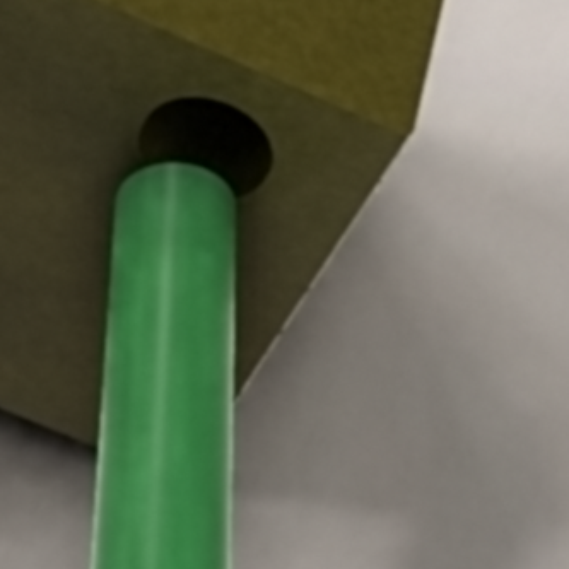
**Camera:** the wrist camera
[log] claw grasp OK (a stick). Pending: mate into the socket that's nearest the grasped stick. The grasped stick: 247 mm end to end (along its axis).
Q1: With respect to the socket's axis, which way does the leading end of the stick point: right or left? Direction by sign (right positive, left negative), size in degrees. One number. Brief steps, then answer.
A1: Leading end at (175, 204)
20 mm back along its center line: (164, 445)
If it were straight, that would be at (99, 435)
The difference has a component of 64.4 px right
At about 16.54 px/mm, that's 64.4 / 16.54 = 3.9 mm
Its back end leans asin(3.9 / 20) = 11° that way, so its leading end points left
Final answer: -11
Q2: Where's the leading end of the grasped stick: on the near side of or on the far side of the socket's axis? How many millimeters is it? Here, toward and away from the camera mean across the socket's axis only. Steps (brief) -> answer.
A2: Leading end at (175, 204), socket at (205, 149)
Gap along the axis ≈ 1.0 mm
Pushed straight in, it lands at (179, 194)
Its miss has a component of 50.9 px to the far side
Scale that way ≈ 10.45 px/mm
Offset = 50.9 / 10.45 = 4.9 mm
Final answer: 4.9 mm to the far side
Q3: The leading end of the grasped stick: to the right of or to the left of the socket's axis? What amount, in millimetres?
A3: 0.7 mm left
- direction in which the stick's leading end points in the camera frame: [0.01, -0.74, 0.68]
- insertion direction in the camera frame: [0.20, -0.70, 0.68]
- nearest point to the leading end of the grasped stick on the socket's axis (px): (202, 160)
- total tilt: 11 degrees
